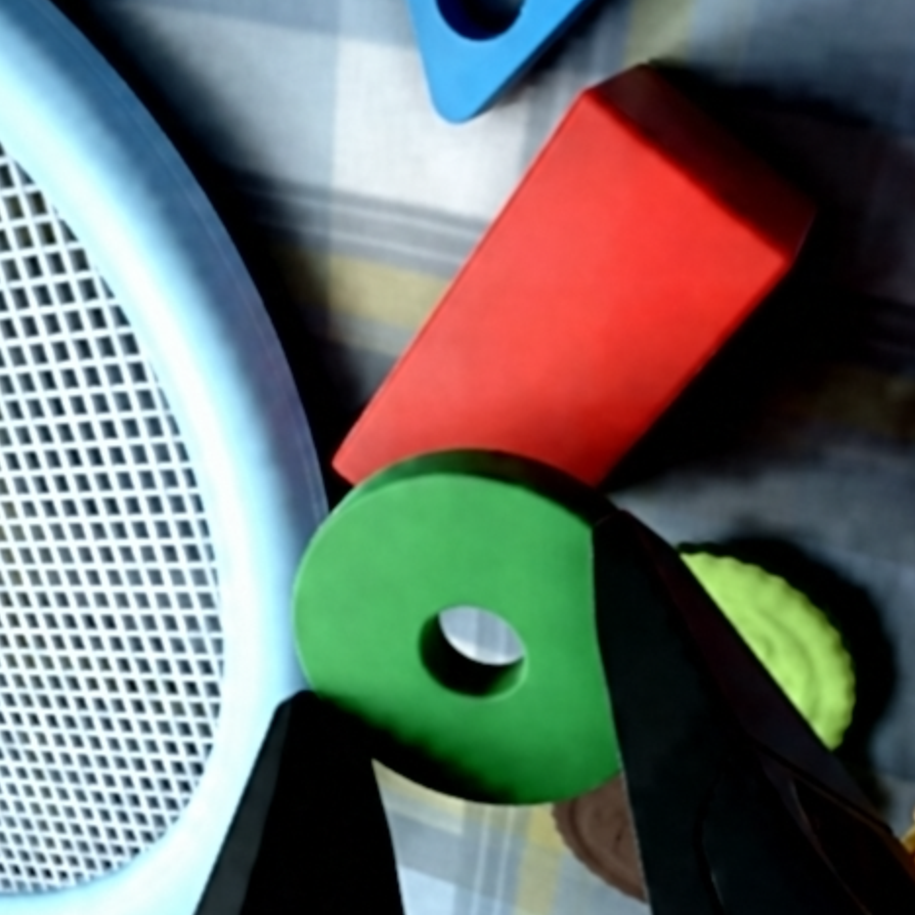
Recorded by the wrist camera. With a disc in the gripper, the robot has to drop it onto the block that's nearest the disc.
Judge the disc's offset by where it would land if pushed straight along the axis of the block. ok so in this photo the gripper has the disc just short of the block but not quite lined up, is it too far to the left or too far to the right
too far to the right

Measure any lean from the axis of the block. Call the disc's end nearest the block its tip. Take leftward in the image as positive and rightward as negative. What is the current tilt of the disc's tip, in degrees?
4°

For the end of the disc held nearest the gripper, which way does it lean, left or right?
right

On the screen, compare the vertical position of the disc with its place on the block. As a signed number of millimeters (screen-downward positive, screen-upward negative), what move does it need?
-23.5 mm

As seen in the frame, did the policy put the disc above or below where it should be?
Below
